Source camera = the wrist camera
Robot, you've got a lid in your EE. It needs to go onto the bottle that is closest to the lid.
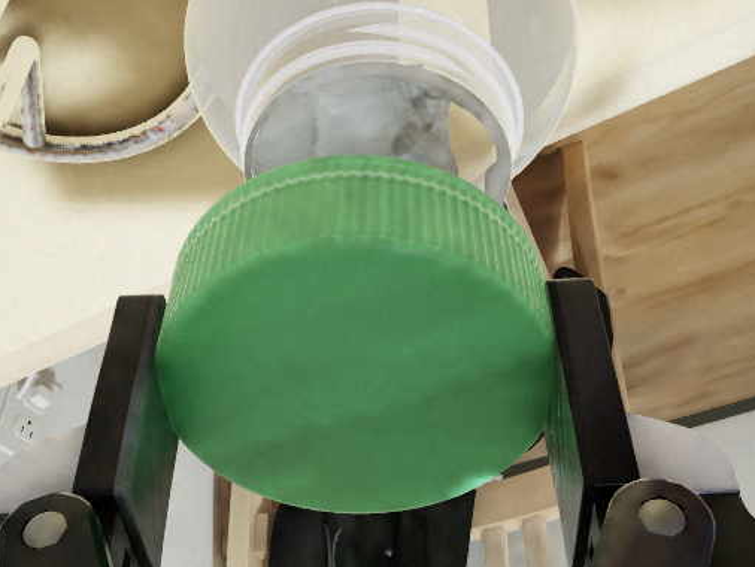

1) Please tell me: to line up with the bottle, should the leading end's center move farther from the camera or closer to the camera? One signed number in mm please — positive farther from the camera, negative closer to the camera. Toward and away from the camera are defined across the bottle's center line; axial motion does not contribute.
0.7

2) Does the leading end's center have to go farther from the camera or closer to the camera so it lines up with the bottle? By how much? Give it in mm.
0.7 mm farther

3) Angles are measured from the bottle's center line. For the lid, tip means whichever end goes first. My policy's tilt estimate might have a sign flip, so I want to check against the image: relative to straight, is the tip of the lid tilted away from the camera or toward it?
The tip is tilted away from the camera.

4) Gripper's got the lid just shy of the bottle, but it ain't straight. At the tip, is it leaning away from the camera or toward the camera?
Away
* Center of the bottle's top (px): [377, 175]
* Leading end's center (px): [357, 309]
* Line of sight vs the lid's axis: 43 degrees
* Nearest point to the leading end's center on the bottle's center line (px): [373, 312]
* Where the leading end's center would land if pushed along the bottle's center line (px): [363, 172]
